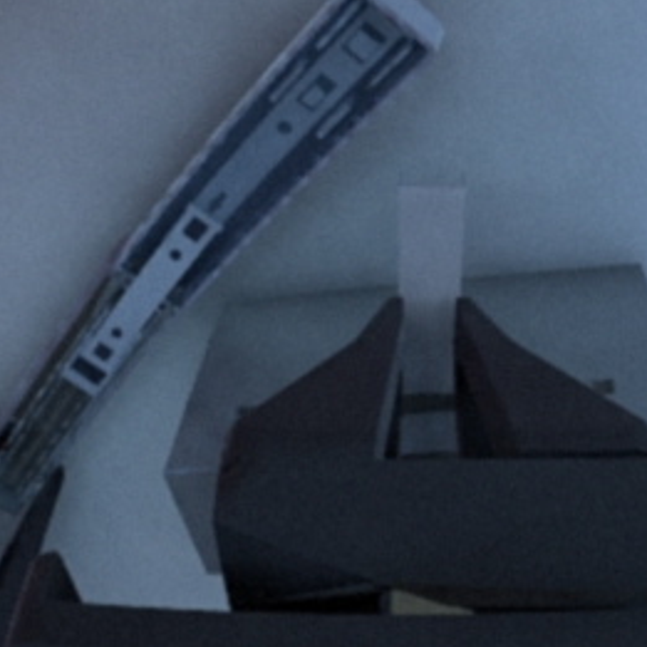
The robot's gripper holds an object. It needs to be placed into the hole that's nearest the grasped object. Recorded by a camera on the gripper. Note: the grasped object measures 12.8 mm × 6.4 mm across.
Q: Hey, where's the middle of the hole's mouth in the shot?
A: x=430, y=402
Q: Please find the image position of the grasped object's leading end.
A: x=427, y=384
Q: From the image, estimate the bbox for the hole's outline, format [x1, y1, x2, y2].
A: [399, 389, 460, 415]
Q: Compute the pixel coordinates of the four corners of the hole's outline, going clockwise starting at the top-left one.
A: x=400, y=394, x=459, y=389, x=460, y=410, x=399, y=415
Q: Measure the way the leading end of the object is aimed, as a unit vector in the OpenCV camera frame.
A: [-0.04, 0.80, 0.59]
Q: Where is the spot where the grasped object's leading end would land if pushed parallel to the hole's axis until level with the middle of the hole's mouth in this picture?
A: x=429, y=397
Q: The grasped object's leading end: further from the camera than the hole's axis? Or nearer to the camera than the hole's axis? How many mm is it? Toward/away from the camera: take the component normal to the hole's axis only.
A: 2 mm further
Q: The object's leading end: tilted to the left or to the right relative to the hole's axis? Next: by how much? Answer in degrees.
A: 7 degrees left
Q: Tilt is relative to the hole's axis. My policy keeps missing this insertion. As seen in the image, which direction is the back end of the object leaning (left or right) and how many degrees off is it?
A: Right, 7 degrees
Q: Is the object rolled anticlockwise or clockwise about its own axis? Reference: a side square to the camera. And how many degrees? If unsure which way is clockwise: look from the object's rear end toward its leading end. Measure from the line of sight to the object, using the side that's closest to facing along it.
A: 0 degrees
